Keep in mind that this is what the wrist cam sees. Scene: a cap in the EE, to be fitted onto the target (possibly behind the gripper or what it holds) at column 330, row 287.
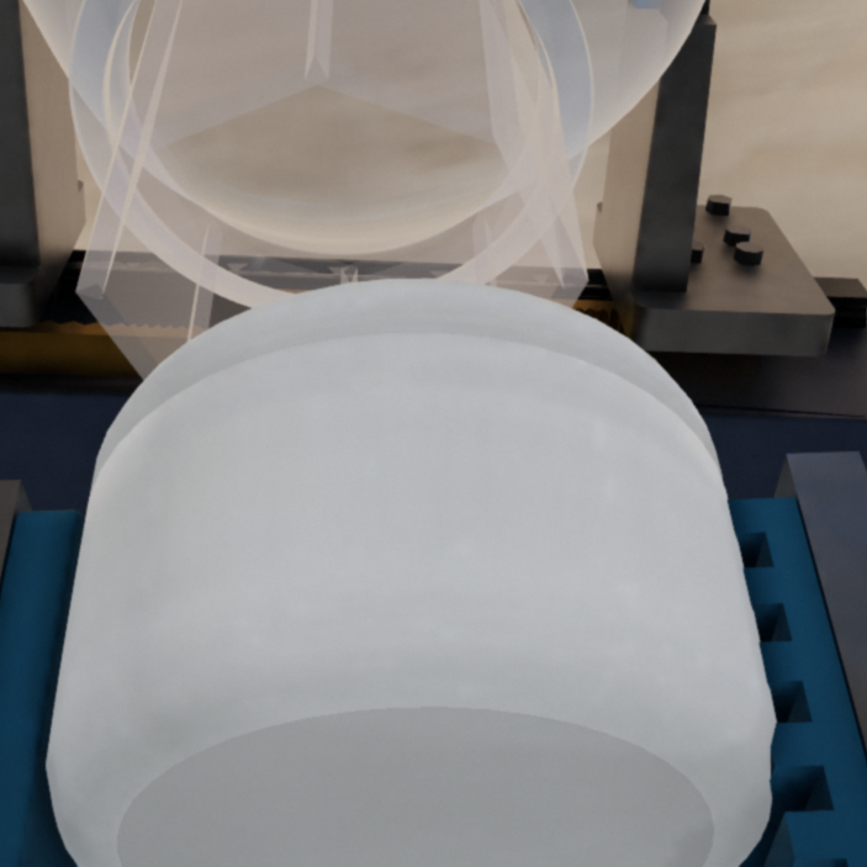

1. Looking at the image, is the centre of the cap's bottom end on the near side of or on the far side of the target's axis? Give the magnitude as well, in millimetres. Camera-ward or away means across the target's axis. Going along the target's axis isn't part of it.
Far side, 8 mm
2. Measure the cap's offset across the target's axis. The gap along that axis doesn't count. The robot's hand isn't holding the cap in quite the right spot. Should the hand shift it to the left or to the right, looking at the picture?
It should shift it to the left.
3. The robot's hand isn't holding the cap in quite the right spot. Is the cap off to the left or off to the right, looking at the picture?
It's off to the right.
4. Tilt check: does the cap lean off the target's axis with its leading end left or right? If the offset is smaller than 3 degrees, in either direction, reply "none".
none
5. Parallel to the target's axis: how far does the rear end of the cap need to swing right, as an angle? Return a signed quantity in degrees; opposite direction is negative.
-1
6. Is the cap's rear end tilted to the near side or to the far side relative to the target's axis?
Far side
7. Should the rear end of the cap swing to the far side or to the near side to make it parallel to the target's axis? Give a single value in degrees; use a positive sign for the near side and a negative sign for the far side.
5
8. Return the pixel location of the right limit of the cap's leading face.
[692, 475]
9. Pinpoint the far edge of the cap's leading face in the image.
[396, 633]
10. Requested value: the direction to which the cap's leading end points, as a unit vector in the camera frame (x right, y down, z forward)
[-0.02, -0.74, 0.68]
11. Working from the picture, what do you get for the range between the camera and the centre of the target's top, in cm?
7.5 cm
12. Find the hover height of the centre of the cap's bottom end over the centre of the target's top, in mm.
6 mm
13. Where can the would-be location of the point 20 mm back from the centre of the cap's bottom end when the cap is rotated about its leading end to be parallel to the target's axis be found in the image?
[408, 802]
